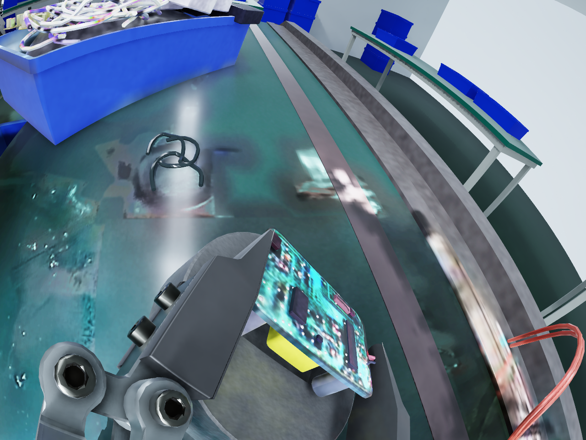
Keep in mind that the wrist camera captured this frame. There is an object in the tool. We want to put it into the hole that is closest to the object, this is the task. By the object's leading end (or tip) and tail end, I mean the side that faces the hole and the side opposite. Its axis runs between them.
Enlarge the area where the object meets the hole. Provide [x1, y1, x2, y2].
[90, 100, 430, 440]
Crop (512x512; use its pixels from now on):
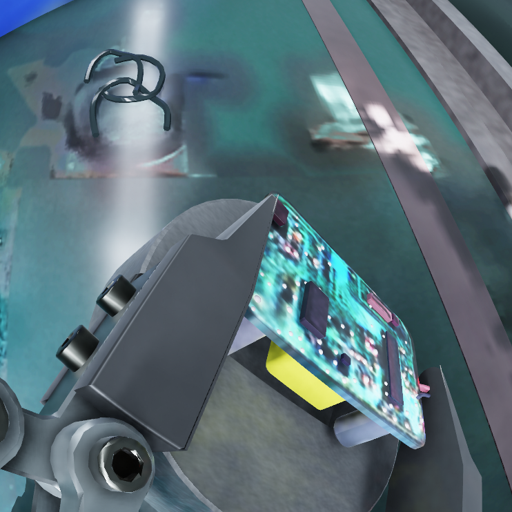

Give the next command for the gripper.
Swing the object's tail end 4 degrees toward the bottom of the picture and 5 degrees nearer to the camera, pivoting on its leading end. Shift the object 12.3 mm further from the camera. Then push it straight in.

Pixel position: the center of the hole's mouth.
(302, 357)

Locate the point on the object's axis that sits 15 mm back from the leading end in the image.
(335, 338)

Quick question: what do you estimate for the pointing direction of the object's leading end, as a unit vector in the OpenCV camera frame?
[-0.76, 0.56, 0.33]

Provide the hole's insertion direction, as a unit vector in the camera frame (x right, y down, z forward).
[-0.74, 0.52, 0.44]

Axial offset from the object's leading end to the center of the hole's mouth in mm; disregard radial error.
5.0 mm

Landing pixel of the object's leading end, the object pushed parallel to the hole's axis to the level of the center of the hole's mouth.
(274, 366)

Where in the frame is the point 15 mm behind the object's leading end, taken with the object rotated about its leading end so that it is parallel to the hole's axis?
(334, 344)
